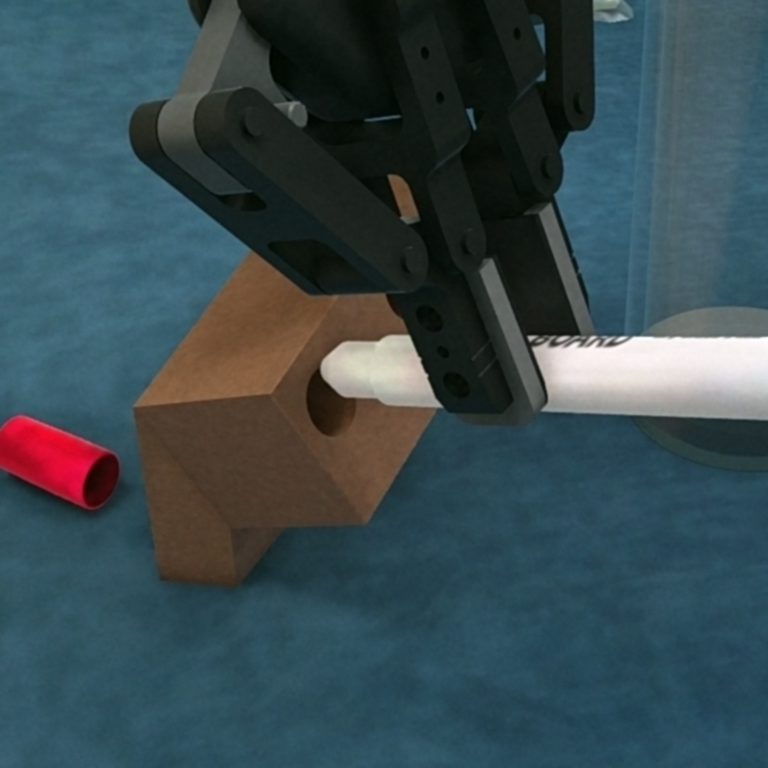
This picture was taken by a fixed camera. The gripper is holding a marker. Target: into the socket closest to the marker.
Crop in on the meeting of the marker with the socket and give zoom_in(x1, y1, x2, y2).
zoom_in(240, 280, 460, 500)
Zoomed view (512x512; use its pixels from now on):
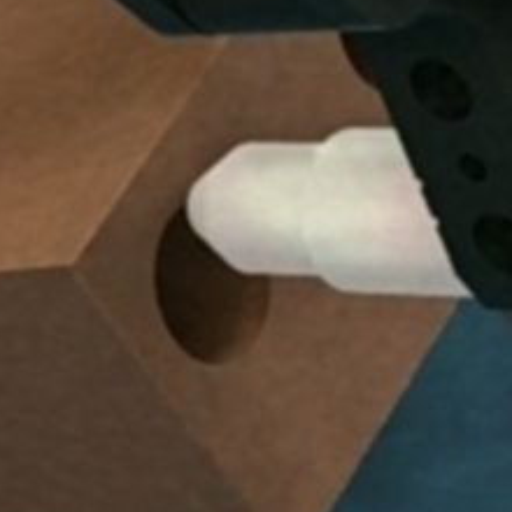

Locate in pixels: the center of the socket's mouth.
(213, 280)

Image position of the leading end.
(207, 206)

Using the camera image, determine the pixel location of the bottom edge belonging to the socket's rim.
(221, 365)

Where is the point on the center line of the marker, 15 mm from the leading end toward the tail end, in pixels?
(321, 209)

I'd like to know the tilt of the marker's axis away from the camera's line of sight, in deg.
49

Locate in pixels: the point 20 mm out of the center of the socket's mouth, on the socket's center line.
(359, 267)

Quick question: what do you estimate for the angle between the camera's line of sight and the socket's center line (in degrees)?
46

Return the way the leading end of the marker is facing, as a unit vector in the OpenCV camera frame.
[-0.77, -0.02, 0.64]

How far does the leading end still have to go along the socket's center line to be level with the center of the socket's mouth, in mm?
1 mm

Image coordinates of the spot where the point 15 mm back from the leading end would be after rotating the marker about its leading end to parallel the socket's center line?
(316, 195)

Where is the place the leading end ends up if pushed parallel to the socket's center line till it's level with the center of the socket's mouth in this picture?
(199, 207)

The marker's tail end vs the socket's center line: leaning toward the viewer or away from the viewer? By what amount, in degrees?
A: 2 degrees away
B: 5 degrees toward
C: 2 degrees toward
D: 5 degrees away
A

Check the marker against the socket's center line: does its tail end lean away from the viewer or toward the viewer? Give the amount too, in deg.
2 degrees away

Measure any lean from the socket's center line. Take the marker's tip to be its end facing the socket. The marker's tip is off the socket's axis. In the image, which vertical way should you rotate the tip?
Down
